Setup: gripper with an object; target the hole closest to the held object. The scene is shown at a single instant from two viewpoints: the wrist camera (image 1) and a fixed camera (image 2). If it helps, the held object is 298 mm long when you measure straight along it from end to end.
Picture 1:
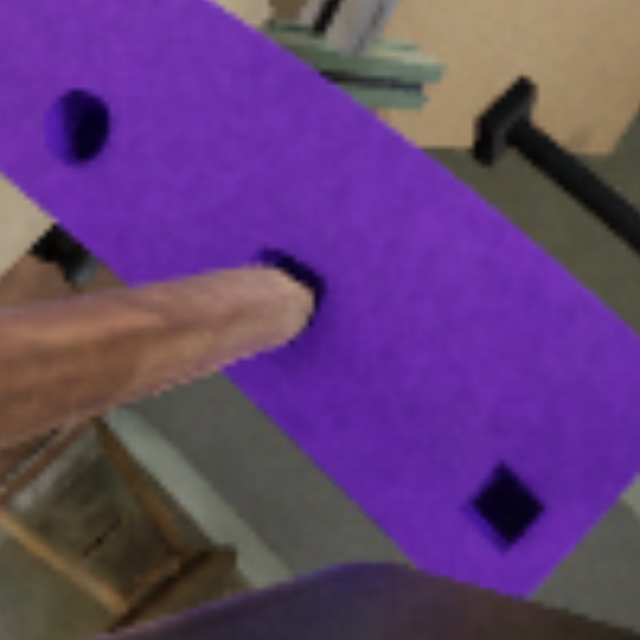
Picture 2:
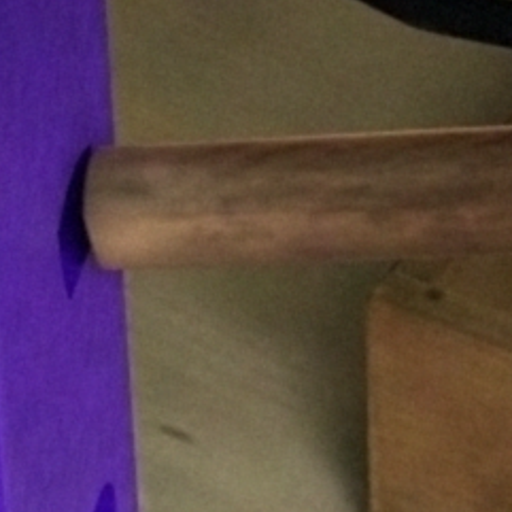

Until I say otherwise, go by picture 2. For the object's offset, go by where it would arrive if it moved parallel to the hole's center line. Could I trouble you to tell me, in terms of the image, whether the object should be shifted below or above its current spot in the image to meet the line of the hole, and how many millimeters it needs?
Below, 1.9 mm
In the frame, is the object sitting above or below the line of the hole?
Above
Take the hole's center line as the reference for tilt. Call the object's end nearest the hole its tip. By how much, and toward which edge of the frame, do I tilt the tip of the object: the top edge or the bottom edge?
9.1° toward the top edge
